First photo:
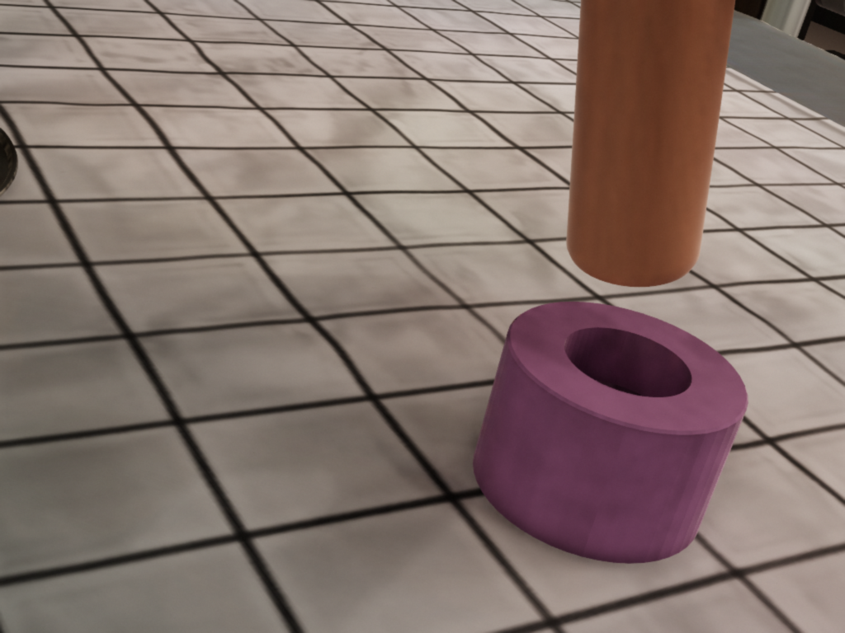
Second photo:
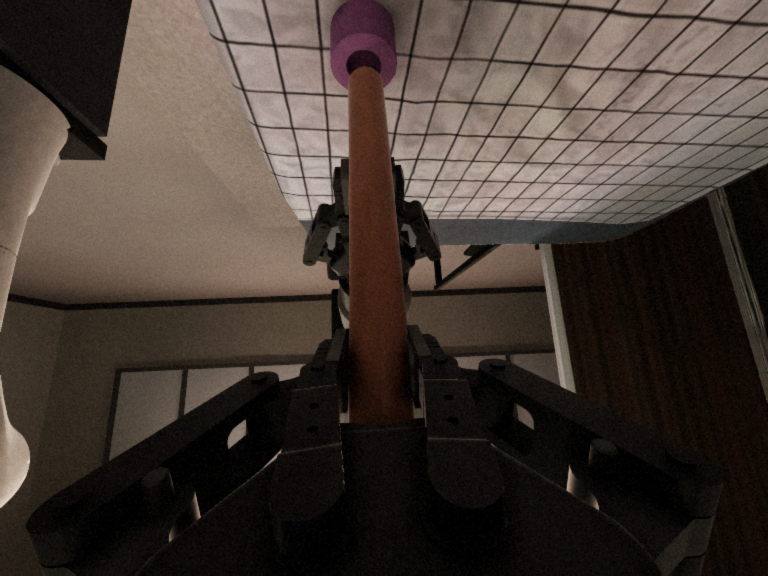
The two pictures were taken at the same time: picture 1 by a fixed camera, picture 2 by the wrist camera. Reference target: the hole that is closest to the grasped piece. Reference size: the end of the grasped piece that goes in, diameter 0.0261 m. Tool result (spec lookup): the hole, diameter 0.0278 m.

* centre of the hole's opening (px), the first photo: (627, 360)
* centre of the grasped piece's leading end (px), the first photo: (631, 253)
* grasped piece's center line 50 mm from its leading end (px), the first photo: (657, 10)
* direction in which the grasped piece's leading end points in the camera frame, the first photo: [0.02, 0.81, 0.59]
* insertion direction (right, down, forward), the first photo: [-0.20, 0.87, 0.46]
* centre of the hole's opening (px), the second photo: (363, 66)
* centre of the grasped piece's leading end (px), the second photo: (365, 84)
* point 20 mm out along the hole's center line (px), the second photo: (364, 87)
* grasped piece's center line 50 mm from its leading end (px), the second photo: (367, 127)
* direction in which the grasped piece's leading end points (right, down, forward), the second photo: [-0.05, -0.88, 0.48]
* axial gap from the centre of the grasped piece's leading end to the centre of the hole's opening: 26 mm
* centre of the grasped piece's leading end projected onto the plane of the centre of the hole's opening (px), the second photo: (364, 56)
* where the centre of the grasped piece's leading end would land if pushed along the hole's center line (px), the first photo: (596, 364)
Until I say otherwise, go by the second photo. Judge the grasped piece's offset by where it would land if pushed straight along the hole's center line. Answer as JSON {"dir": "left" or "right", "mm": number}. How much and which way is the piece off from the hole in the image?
{"dir": "right", "mm": 1}
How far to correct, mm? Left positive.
1 mm
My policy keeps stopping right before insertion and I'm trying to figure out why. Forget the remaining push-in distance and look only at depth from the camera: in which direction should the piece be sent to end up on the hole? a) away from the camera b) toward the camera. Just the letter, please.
a
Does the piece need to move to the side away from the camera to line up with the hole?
Yes
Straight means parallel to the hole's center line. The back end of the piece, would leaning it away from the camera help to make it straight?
Yes
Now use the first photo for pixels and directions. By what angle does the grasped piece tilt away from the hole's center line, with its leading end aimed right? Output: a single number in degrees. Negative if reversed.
10
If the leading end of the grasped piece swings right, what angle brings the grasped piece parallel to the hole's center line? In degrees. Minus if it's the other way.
-10
